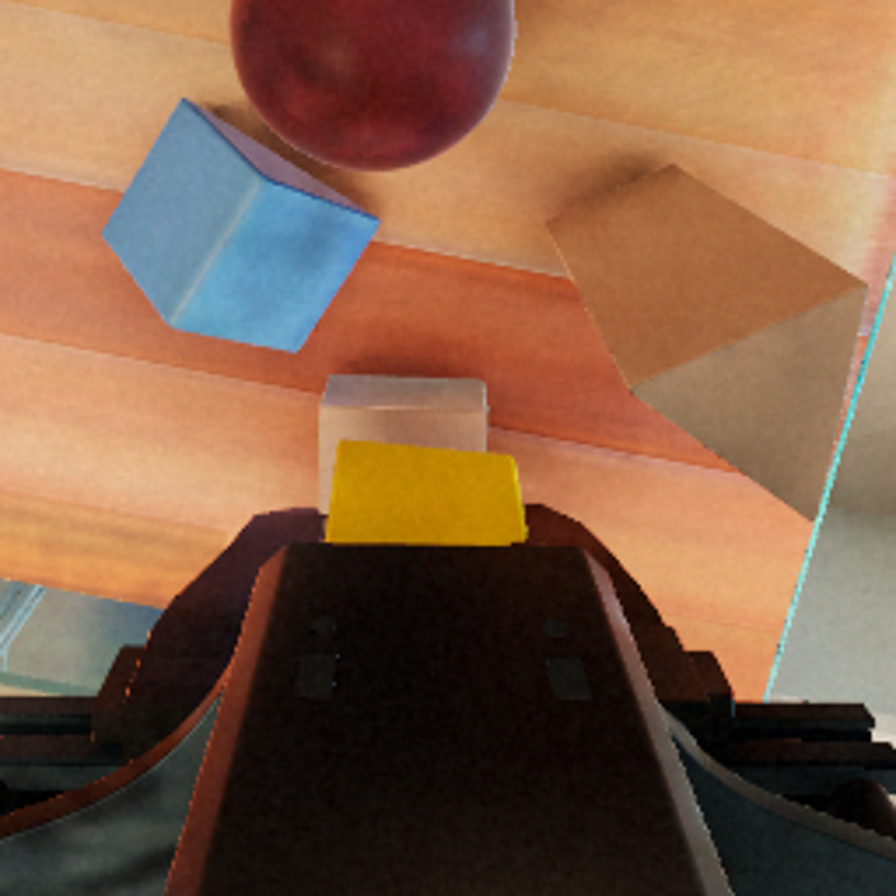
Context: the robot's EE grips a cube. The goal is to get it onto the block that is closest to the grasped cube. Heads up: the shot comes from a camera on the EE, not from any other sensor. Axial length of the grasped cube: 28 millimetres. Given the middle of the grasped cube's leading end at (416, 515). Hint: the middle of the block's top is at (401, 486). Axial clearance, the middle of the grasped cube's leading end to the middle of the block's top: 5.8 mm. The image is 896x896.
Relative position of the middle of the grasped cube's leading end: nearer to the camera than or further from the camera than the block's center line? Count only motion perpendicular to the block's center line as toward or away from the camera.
Further

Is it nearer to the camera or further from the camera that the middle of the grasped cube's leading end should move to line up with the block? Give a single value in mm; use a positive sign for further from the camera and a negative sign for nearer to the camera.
-2

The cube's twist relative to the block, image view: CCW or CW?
CW

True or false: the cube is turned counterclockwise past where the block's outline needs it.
False

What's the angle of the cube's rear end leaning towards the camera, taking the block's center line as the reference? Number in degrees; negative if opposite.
-10.8

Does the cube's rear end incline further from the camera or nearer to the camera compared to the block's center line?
Further
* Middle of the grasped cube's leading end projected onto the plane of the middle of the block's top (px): (416, 497)

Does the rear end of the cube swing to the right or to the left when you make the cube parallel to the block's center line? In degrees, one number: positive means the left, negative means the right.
2.1

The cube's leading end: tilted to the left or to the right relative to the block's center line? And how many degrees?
Left, 2.1°
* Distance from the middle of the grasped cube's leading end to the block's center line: 3 mm
